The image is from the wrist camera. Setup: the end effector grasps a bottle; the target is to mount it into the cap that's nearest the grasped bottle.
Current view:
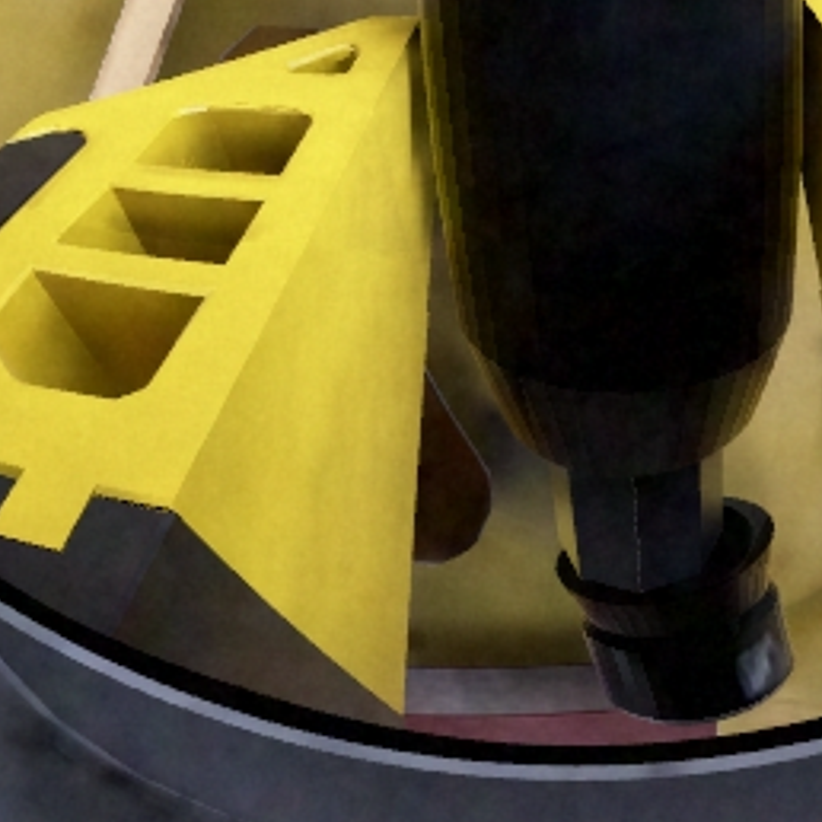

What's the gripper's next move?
Tilt the bottle's rear end 7° to the left and 14° away from the viewer, pivoting on its leading end. Shift the bottle 0.0025 m to the right and 0.0015 m away from the viewer. Then push it straight in.
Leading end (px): [640, 537]
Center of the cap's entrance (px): [665, 548]
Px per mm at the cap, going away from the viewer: 4.3
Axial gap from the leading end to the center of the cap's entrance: 0.0038 m
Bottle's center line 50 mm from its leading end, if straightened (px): [550, 171]
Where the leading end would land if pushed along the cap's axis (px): [646, 559]
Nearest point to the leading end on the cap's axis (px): [659, 526]
